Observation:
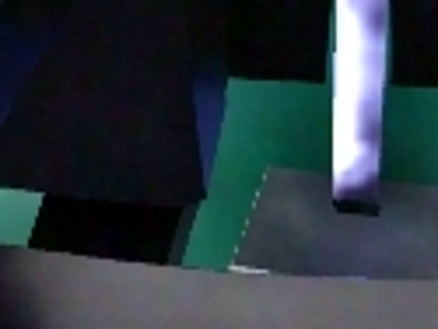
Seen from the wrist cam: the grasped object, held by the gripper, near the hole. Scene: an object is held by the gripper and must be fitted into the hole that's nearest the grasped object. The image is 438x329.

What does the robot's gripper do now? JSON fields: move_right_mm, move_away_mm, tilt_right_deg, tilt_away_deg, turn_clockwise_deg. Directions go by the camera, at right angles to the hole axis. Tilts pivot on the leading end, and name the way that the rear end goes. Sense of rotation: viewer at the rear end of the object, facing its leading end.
{"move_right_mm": 0.2, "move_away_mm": -0.3, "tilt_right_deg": 0, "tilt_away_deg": -4, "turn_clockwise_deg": 22}
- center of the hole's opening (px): [356, 208]
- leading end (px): [355, 194]
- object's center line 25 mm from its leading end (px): [360, 57]
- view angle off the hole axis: 46°
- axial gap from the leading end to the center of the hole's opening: 2.7 mm
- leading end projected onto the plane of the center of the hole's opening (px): [355, 206]
